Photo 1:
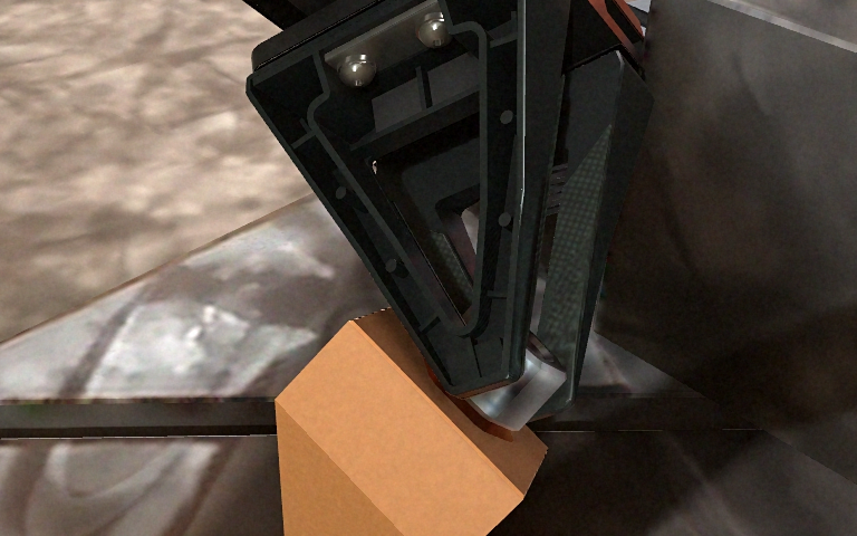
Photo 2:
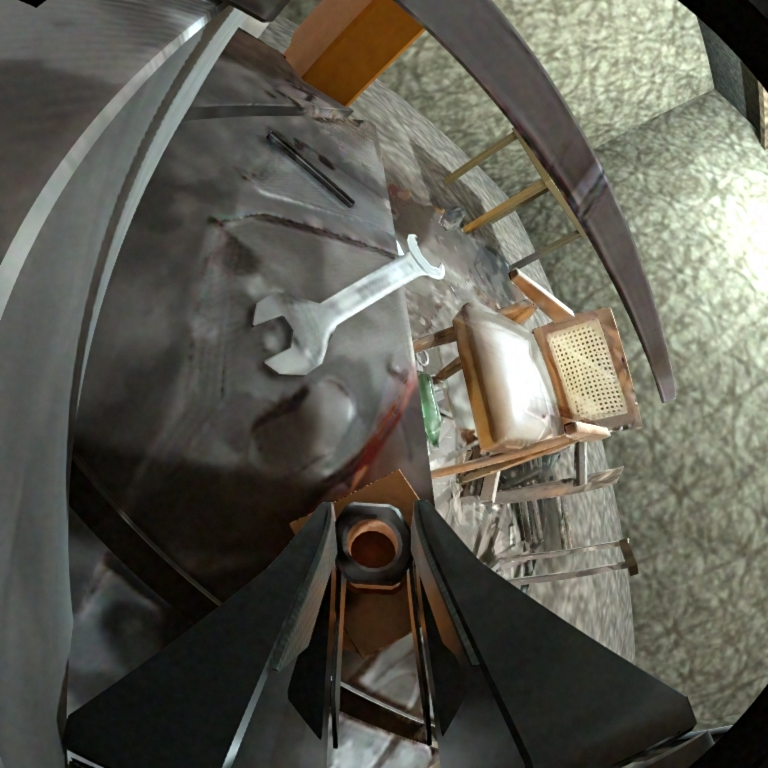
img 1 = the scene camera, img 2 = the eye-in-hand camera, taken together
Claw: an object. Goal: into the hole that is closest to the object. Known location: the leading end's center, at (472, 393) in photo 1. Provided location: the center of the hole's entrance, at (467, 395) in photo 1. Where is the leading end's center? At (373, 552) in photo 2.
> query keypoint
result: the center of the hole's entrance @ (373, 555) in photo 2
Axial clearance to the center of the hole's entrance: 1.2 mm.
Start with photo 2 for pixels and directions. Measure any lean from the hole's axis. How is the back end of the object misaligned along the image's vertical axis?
Tilted down
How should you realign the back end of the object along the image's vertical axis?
Tilt it up
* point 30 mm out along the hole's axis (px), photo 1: (572, 289)
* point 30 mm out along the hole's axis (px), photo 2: (372, 526)
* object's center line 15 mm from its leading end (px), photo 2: (372, 542)
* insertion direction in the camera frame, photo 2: [-0.01, 0.62, 0.79]
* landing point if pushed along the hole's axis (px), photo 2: (373, 553)
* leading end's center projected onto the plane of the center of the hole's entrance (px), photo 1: (468, 397)
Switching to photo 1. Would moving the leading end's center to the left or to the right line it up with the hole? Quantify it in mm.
0 mm
